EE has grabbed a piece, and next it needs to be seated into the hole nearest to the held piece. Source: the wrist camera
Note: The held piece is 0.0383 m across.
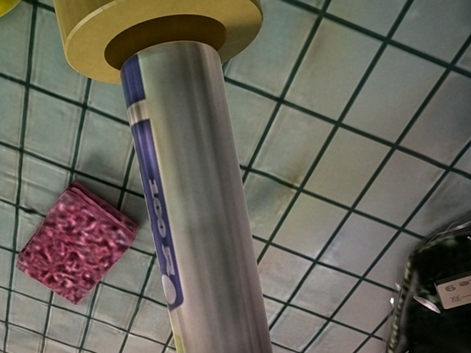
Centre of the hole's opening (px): [166, 49]
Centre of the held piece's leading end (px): [168, 61]
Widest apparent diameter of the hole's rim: 125 px
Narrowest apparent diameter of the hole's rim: 55 px
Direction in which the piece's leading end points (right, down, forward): [-0.19, -0.98, -0.06]
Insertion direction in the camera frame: [-0.20, -0.98, -0.05]
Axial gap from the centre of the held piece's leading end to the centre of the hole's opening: 0.4 mm
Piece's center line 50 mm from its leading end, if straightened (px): [194, 189]
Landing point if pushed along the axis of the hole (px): [168, 59]
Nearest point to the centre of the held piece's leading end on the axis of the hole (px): [166, 50]

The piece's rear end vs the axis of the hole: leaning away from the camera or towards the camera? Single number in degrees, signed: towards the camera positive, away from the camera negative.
-1

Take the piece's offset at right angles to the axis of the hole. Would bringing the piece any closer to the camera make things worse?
No

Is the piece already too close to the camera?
No

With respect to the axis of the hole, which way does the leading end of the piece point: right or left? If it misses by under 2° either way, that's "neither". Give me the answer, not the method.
neither

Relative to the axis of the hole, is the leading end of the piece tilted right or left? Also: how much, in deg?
0°
